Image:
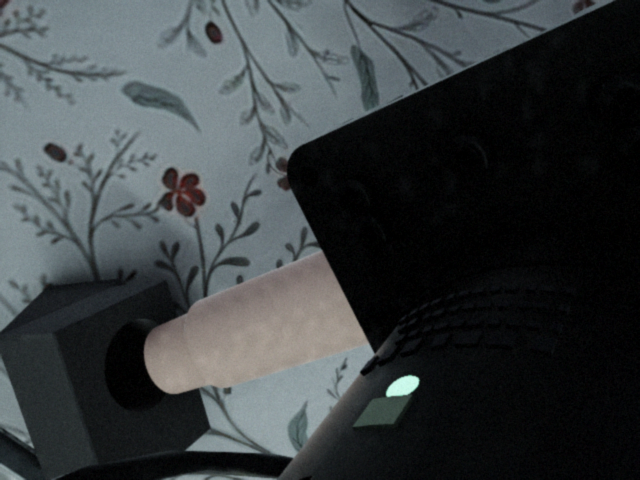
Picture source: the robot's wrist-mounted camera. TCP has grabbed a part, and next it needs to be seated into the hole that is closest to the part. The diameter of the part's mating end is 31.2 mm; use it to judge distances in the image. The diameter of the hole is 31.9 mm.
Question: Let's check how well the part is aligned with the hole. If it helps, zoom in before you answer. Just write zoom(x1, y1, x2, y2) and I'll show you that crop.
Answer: zoom(80, 150, 410, 480)
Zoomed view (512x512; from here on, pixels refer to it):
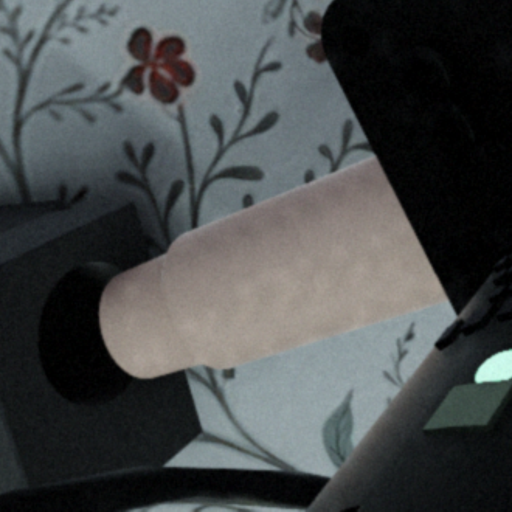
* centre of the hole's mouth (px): [96, 332]
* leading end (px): [135, 325]
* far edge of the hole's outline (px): [147, 331]
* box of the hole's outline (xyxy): [38, 262, 147, 406]
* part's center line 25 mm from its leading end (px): [223, 294]
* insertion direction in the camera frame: [-0.86, 0.13, 0.50]
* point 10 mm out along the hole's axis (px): [128, 332]
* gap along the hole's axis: 6.3 mm
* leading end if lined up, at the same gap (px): [116, 332]
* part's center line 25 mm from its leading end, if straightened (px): [219, 323]
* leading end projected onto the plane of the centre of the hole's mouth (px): [115, 326]
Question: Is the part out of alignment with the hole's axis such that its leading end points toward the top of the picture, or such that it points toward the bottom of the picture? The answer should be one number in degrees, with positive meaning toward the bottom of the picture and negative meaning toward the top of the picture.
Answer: +14
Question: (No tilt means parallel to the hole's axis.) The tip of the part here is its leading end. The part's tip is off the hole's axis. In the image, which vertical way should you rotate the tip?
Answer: Up
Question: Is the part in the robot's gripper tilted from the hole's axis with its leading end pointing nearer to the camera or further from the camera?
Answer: nearer
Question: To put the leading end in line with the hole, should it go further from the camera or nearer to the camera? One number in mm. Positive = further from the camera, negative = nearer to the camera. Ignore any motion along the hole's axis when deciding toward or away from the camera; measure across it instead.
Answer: -5.6
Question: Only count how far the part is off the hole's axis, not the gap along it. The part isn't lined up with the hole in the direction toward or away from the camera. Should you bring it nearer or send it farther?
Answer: Nearer
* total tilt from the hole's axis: 15 deg
